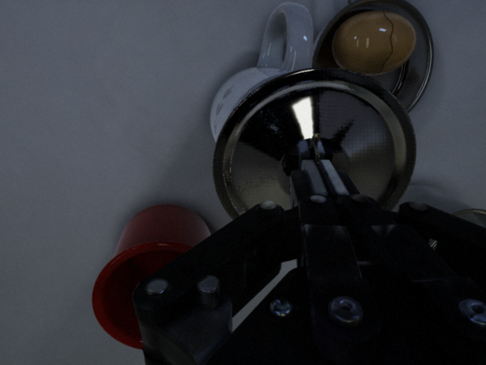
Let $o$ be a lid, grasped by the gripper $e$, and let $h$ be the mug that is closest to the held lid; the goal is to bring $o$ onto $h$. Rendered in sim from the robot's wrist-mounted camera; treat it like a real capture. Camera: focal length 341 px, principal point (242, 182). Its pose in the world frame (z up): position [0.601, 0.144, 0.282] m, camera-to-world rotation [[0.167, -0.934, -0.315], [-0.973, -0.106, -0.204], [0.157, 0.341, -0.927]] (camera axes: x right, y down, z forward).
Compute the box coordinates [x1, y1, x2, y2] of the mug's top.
[222, 72, 359, 210]

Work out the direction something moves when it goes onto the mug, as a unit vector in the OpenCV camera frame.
[-0.16, -0.34, 0.93]

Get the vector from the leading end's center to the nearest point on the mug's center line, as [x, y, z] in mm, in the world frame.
[3.4, 2.6, 0.0]

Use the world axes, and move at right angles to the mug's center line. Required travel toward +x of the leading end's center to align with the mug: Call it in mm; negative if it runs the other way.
3

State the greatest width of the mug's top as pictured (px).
143

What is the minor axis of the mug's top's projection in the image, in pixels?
131

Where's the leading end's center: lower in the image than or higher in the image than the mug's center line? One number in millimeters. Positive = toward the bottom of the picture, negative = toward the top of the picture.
4

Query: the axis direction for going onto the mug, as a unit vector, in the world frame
[0.00, 0.00, -1.00]

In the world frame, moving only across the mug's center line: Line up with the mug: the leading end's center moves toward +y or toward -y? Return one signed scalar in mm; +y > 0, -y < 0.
3

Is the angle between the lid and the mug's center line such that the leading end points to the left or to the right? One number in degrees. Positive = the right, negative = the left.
9

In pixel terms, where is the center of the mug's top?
(292, 146)

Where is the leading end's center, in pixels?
(312, 167)

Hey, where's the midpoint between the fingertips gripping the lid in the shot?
(312, 178)

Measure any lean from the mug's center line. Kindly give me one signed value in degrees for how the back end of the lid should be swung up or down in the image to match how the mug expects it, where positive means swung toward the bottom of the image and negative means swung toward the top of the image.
-10°

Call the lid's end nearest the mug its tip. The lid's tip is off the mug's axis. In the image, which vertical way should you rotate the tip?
Down
